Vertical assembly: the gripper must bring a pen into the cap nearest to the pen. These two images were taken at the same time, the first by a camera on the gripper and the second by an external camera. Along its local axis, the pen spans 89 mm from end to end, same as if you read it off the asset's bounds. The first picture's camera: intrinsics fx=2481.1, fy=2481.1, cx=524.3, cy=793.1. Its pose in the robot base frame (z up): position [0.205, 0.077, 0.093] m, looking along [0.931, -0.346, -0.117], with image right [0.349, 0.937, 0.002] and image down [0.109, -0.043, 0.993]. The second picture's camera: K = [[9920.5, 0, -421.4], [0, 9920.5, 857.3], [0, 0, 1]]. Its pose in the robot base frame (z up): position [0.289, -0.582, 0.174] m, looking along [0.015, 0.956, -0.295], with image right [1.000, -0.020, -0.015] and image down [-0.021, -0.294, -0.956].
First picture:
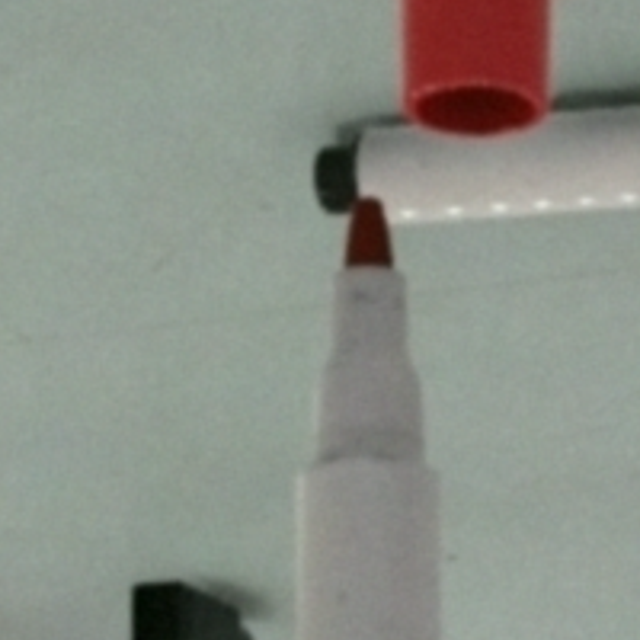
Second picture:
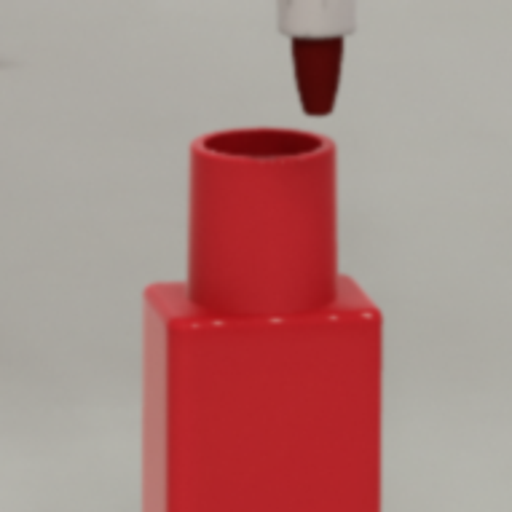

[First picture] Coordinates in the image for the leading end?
x=368, y=199

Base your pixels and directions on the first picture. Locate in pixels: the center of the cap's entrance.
x=476, y=110

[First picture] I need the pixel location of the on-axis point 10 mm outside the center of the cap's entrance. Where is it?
x=476, y=266

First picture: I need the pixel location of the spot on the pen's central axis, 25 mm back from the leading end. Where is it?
x=370, y=583

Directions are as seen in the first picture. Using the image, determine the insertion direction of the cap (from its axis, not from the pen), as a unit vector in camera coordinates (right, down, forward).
[0.00, -0.99, 0.12]

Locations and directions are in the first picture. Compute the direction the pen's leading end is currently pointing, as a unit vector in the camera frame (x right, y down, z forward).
[-0.01, -0.99, 0.14]

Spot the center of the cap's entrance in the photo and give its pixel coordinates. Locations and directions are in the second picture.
x=262, y=143

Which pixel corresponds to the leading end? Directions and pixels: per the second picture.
x=317, y=114

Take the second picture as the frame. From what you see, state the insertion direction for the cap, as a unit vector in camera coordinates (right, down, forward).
[0.02, 0.96, 0.29]

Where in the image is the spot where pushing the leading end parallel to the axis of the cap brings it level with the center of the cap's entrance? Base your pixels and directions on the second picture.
x=317, y=173

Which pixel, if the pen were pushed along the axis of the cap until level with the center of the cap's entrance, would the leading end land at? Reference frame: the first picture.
x=368, y=143

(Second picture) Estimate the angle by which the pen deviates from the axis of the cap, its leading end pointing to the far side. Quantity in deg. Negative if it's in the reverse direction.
-1

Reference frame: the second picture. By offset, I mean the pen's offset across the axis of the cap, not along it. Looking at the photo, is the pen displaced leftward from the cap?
No

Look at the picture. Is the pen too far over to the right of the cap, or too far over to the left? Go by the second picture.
right

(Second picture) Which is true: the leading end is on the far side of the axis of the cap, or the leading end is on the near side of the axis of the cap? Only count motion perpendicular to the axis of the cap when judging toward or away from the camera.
Near side

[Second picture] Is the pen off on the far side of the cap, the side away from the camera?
No
